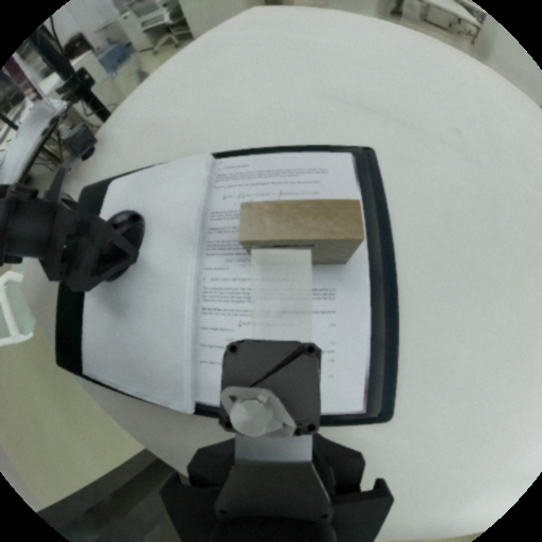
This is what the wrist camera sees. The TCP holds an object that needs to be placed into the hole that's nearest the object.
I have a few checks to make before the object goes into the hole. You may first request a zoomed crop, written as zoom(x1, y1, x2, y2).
zoom(210, 190, 380, 360)
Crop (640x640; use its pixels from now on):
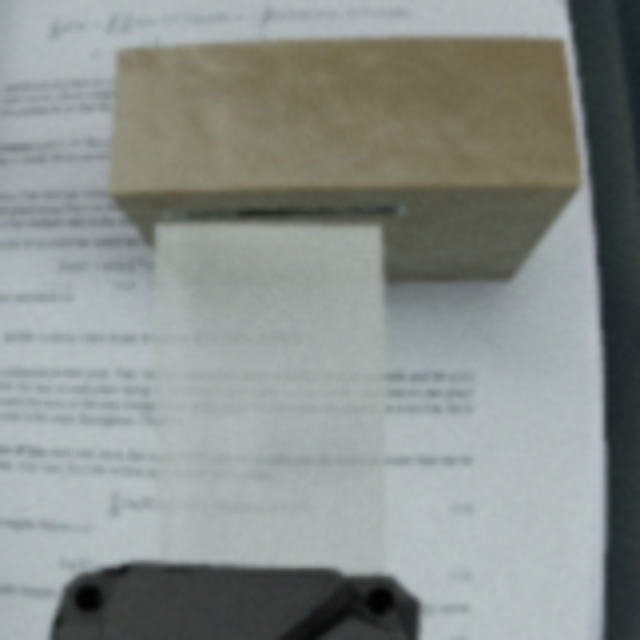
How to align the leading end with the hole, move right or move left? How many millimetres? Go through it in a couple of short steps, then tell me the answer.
Leading end at (269, 225), hole at (282, 212)
Gap along the axis ≈ 4.2 mm
Pushed straight in, it lands at (269, 204)
Its miss has a component of 13.2 px left
Scale that way ≈ 5.18 px/mm
Offset = 13.2 / 5.18 = 2.5 mm
Final answer: right, 2.5 mm
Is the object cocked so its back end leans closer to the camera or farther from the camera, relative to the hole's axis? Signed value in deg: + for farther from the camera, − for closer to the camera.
8
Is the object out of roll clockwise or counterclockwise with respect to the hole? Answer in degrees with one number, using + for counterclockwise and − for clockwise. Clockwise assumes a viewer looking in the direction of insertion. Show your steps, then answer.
Across its leading end, its midline runs from (154, 225) to (380, 226)
Matched to the hole, that would run from (157, 229) to (383, 222)
So it's rolled about 12° clockwise
Final answer: -12
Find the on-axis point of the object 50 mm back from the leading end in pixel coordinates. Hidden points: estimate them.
(272, 491)
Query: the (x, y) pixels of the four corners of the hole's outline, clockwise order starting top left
(169, 213), (396, 207), (395, 213), (172, 218)
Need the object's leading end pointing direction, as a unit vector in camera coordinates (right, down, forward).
[-0.01, -1.00, 0.07]
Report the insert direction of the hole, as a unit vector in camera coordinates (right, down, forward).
[0.01, -0.98, 0.21]
